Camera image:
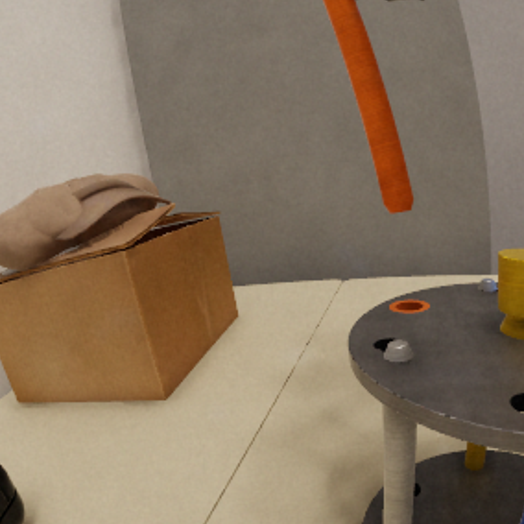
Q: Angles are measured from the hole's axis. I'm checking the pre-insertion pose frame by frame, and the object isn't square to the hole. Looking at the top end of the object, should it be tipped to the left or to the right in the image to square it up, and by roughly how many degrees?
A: To the right, about 6°
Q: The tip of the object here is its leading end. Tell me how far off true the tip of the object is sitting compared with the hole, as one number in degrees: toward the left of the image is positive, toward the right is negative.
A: -6°
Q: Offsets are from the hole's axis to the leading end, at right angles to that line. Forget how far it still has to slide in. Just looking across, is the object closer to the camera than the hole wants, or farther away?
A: closer
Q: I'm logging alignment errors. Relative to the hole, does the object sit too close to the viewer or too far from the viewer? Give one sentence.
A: It sits too close to the viewer.
